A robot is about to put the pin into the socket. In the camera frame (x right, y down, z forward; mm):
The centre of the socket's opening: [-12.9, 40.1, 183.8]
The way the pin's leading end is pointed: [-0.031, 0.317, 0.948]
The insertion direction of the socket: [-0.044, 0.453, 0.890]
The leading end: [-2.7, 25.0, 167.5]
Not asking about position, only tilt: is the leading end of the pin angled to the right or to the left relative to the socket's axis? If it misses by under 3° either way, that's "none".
none

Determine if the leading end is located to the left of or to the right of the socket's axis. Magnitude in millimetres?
9.3 mm right

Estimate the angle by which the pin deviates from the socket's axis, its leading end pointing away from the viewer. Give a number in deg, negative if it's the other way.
9

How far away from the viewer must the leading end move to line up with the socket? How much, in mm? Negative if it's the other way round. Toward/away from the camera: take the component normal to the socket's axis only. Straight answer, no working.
-6.0
